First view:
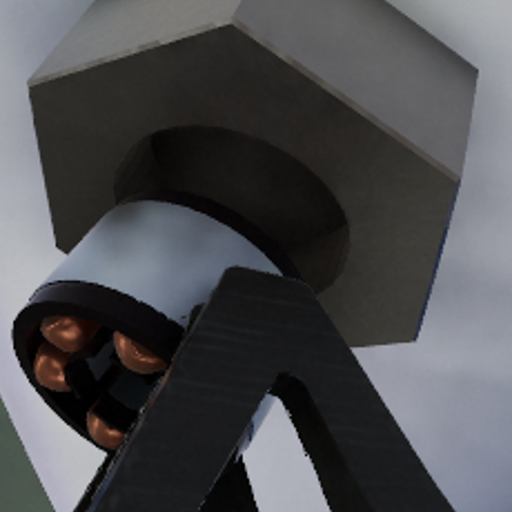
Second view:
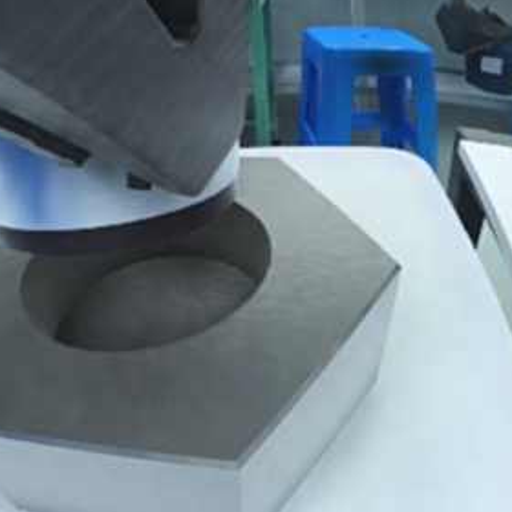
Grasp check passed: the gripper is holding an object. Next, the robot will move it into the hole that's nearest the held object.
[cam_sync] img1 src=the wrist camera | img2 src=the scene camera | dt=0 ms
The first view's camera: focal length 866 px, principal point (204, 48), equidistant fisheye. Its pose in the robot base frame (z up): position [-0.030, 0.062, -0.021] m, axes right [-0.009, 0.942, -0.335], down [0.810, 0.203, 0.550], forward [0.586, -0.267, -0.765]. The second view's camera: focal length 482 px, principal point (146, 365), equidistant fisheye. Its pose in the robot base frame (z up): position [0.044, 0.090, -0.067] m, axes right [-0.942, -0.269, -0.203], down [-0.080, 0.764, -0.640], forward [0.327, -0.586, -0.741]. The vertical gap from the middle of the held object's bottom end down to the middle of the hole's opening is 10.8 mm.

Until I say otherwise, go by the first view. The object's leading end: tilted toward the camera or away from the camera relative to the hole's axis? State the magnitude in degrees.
1° away
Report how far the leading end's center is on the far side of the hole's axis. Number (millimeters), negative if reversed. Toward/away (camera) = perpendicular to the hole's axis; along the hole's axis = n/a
+2.2
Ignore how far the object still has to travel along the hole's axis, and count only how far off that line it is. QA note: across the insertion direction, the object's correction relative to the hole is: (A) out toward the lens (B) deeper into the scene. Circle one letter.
A
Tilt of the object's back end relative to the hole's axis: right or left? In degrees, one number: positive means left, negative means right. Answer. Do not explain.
+9
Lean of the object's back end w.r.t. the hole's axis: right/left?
left
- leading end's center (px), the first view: (204, 283)
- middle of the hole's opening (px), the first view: (228, 223)
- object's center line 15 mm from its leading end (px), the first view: (153, 353)
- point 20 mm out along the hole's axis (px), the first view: (182, 321)
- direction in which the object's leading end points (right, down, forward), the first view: [0.47, -0.47, 0.75]
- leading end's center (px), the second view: (109, 193)
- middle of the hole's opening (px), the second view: (141, 255)
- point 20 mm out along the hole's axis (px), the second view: (108, 133)
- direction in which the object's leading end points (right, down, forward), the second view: [0.11, 0.74, 0.67]
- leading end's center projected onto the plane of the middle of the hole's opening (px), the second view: (127, 254)
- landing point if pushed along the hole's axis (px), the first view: (227, 233)
